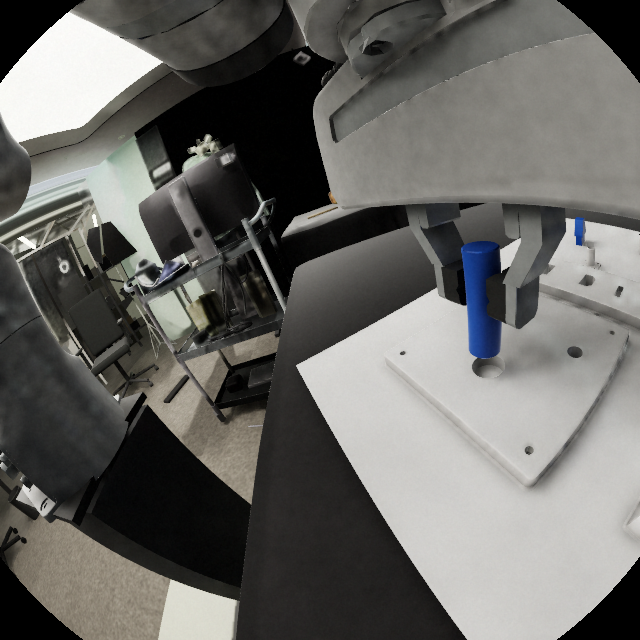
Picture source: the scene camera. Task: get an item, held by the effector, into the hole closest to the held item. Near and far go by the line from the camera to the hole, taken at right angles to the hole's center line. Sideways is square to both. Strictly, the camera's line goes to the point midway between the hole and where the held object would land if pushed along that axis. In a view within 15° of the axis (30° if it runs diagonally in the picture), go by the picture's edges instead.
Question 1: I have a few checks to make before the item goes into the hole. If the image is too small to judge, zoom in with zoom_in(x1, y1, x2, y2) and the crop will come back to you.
zoom_in(390, 200, 620, 430)
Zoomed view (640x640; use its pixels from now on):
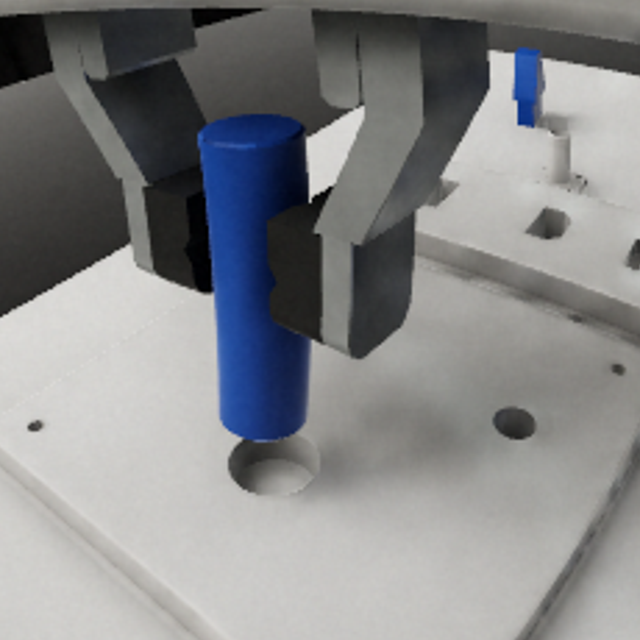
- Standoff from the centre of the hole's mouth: 12.0 mm
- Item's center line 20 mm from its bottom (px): (263, 309)
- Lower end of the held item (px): (263, 414)

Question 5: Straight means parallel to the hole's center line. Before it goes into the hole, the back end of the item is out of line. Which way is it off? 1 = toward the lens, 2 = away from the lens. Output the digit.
2

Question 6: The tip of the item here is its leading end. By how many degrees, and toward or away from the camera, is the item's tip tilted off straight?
3 degrees, toward the camera.

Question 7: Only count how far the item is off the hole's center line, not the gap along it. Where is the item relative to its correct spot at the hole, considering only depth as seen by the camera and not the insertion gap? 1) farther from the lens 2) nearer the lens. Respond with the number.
2

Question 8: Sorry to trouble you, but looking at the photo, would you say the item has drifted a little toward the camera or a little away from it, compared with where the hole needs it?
toward

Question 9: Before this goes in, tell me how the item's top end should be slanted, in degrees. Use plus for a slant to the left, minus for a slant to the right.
+3°
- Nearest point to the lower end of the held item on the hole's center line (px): (273, 409)
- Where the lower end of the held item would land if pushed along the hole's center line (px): (264, 466)
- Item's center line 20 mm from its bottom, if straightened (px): (258, 313)
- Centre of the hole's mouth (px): (273, 461)
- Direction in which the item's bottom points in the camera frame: [0.30, 0.86, 0.41]
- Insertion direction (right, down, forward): [0.36, 0.83, 0.42]
